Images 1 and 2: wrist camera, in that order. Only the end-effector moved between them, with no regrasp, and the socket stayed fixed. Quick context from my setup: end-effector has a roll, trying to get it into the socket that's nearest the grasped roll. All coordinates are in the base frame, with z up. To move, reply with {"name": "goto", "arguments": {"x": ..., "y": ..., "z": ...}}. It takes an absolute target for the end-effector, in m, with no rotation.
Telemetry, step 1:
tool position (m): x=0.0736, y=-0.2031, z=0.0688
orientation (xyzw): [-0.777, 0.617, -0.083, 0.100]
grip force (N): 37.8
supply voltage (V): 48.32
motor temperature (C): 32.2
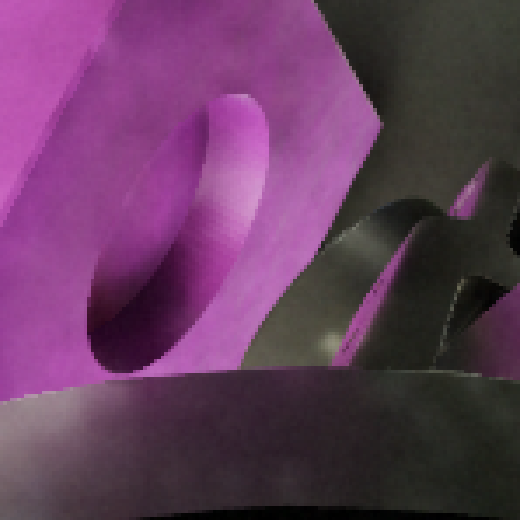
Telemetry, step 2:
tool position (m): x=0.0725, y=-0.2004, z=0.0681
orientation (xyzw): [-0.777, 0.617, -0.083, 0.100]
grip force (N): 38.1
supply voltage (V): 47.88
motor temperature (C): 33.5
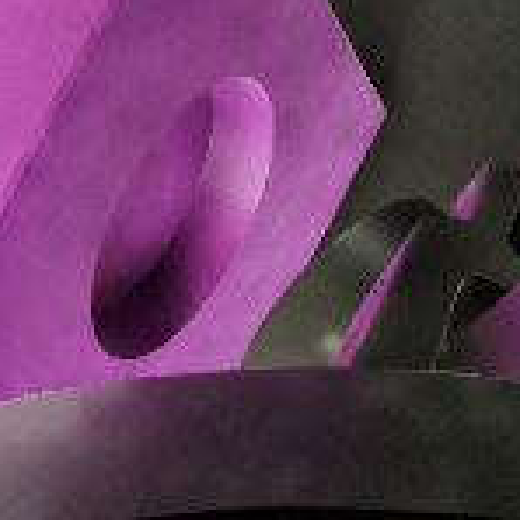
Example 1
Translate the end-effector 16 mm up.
{"name": "goto", "arguments": {"x": 0.0725, "y": -0.2004, "z": 0.0841}}
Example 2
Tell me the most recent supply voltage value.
47.88 V
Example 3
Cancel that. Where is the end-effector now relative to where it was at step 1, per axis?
x=-0.0011, y=0.0027, z=-0.0007
